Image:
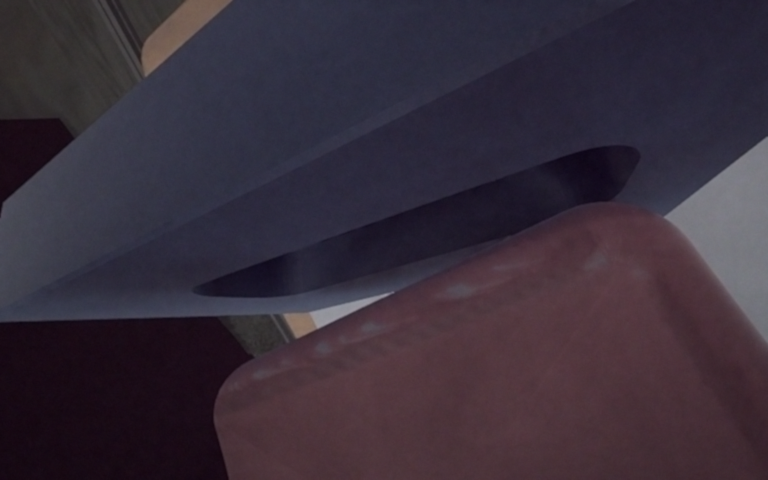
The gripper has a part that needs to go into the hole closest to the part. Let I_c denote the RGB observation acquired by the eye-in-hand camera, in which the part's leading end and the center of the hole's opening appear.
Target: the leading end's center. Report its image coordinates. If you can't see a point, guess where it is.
(386,299)
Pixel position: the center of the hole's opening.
(377,254)
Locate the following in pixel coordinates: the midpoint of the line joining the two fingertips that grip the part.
(478,464)
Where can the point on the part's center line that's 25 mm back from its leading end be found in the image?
(446,451)
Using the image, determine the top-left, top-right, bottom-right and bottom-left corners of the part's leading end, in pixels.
(213,374), (610,180), (587,212), (292,349)
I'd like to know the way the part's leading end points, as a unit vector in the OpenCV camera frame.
[-0.37, -0.89, 0.28]
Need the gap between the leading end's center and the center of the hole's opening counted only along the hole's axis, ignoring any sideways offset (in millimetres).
8 mm
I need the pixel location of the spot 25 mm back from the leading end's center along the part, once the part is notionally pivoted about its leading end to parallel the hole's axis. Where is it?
(414,462)
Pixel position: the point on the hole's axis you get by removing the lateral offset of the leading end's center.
(385,299)
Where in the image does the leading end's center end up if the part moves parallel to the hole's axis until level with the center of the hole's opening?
(378,253)
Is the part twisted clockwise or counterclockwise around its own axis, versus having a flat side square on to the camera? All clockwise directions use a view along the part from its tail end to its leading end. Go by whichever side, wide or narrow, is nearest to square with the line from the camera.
Counterclockwise
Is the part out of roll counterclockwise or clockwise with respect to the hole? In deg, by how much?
Counterclockwise, 2 degrees
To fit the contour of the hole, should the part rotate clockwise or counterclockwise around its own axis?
Clockwise
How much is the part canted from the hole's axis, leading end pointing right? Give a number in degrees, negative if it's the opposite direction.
-12
